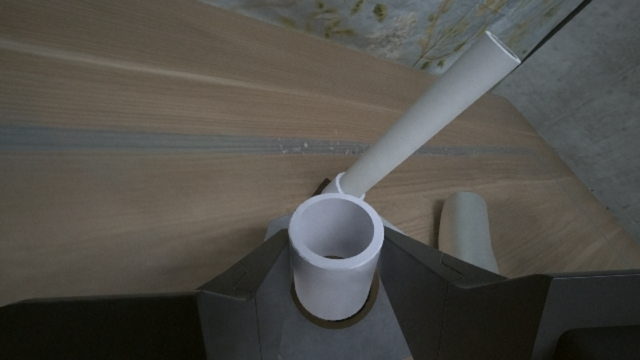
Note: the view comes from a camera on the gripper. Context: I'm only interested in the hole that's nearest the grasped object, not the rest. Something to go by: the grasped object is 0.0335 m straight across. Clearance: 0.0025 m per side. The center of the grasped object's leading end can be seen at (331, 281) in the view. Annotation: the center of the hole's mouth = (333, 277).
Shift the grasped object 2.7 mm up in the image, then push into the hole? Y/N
No. Tilt the grasped object's tail end 7° left and 20° down in the image, pivoting on its leading end. Then make that move, and guide it straight in.
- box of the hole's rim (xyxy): [294, 238, 373, 322]
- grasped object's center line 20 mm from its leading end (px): (333, 257)
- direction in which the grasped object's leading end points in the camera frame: [0.00, 0.74, 0.67]
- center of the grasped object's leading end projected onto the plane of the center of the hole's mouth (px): (333, 283)
